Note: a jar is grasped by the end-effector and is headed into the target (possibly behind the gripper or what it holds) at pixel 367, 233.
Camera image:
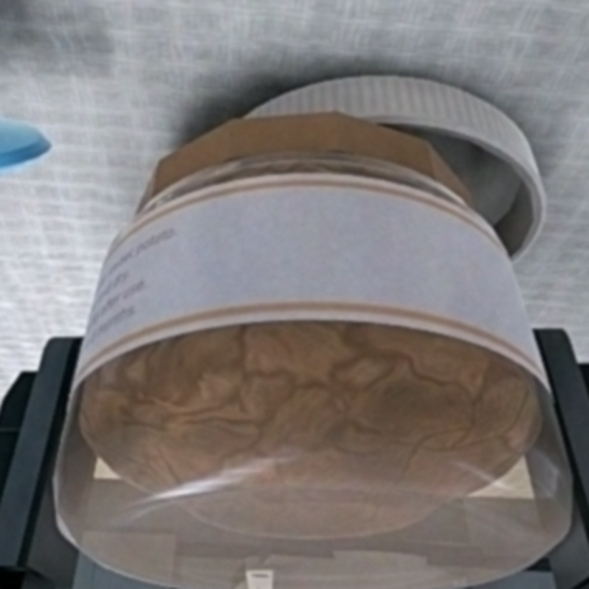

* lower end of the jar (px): (302, 230)
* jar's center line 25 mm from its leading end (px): (304, 331)
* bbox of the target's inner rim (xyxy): [208, 126, 534, 308]
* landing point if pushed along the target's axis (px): (302, 213)
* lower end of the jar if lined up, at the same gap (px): (369, 250)
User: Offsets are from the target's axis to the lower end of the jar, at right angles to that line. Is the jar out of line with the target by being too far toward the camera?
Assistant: Yes
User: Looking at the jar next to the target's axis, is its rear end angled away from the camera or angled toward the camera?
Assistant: toward
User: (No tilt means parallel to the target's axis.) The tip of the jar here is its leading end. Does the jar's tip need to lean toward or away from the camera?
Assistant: It needs to lean toward the camera.
